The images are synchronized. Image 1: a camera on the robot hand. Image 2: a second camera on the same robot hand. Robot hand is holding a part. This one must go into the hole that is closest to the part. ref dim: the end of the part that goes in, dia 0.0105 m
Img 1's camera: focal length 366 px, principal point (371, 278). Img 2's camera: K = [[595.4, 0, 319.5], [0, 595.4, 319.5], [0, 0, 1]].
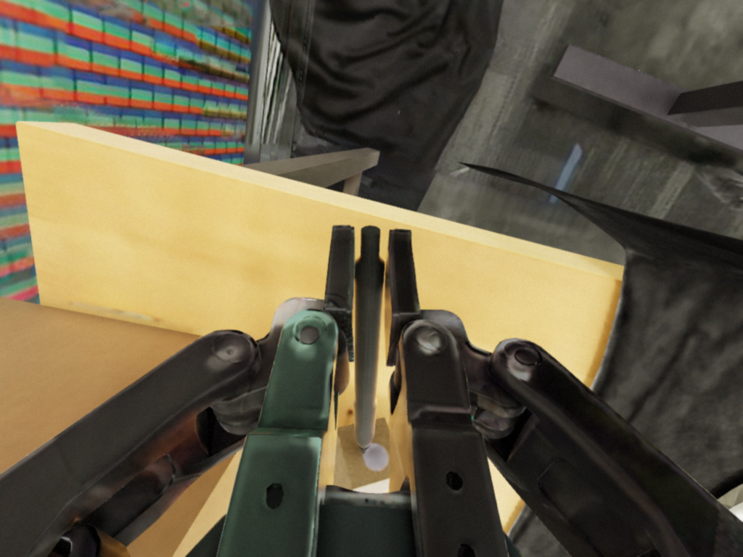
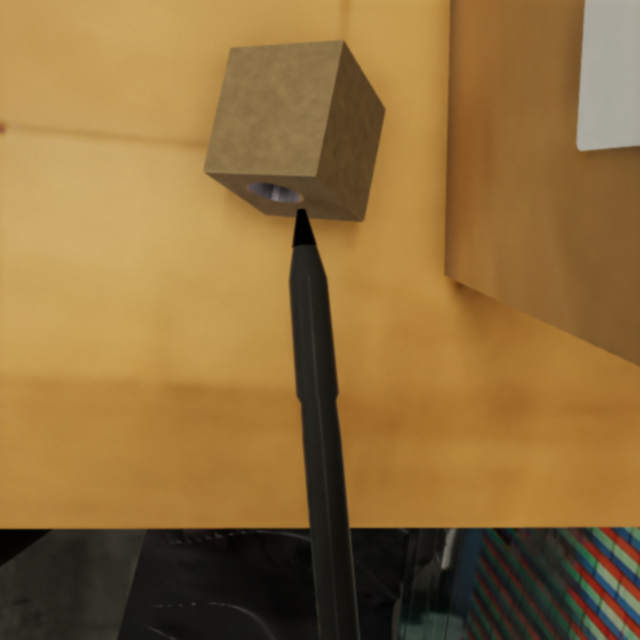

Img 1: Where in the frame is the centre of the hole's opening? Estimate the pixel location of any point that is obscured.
(375, 456)

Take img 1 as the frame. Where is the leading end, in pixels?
(363, 452)

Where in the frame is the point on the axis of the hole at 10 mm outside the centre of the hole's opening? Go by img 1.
(381, 449)

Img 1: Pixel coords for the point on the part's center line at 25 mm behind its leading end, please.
(364, 427)

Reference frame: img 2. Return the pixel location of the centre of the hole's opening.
(274, 192)

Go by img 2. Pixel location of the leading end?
(301, 209)

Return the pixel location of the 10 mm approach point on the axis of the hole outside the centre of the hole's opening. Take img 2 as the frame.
(266, 229)

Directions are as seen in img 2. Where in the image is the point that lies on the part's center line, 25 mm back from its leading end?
(309, 305)

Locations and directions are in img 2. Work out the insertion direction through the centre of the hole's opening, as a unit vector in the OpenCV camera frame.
[0.19, -0.98, 0.10]

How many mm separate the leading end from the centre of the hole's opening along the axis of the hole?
3 mm

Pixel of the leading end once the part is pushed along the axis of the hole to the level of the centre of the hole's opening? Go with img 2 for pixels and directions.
(303, 198)

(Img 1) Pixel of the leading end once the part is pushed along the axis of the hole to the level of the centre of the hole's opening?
(362, 454)

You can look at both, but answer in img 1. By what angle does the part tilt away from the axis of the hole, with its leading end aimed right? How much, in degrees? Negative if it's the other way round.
15.9

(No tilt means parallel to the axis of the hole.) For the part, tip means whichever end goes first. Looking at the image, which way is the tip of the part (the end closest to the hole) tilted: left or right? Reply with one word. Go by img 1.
right

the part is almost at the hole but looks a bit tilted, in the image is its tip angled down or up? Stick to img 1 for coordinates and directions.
its tip is angled down.

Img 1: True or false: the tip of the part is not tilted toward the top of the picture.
True
